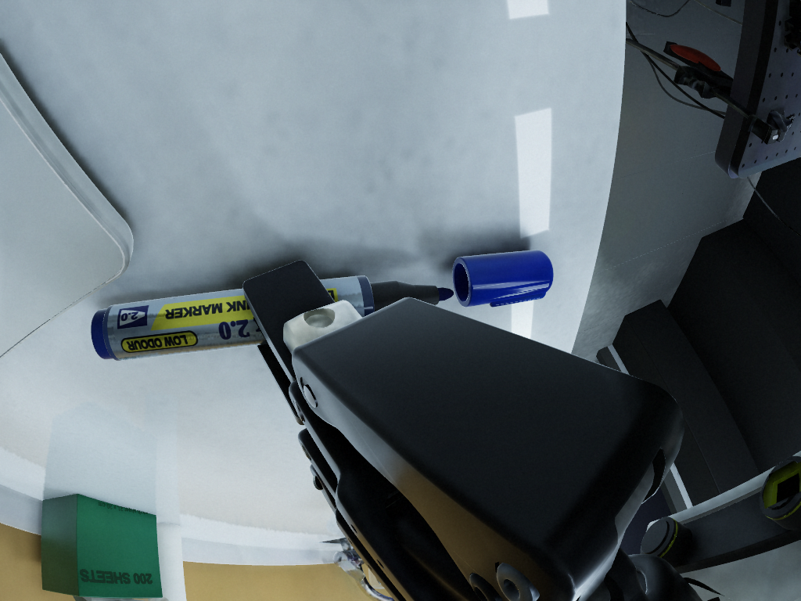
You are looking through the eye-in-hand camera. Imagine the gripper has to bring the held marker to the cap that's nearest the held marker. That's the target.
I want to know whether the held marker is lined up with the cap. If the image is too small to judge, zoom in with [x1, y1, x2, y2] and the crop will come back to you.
[380, 220, 500, 340]
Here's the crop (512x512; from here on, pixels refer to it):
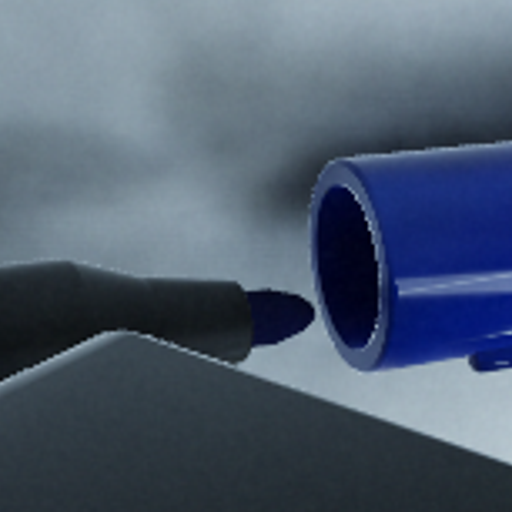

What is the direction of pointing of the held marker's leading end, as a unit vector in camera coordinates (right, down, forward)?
[0.95, -0.11, 0.29]

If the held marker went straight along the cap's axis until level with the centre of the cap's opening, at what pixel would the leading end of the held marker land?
[344, 307]

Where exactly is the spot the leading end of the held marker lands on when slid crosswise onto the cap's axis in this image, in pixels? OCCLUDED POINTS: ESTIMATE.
[316, 271]

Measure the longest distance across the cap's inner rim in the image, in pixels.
165 px

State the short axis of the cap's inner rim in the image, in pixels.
60 px

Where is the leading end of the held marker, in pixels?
[314, 311]

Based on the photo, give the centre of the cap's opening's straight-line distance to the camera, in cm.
13.4 cm

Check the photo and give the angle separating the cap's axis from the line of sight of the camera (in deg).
69 deg

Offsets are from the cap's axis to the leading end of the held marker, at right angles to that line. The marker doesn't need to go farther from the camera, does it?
No, it doesn't.

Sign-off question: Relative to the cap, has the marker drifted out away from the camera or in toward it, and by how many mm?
Out away from the camera, 2 mm

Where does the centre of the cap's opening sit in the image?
[346, 267]

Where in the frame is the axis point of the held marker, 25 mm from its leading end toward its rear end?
[21, 346]

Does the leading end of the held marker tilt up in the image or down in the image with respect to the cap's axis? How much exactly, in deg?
down, 1 deg

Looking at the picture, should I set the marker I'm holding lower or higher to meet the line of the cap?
higher

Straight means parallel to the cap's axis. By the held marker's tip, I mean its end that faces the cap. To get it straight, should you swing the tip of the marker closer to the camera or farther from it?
closer

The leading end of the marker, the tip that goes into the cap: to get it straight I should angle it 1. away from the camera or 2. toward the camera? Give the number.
2
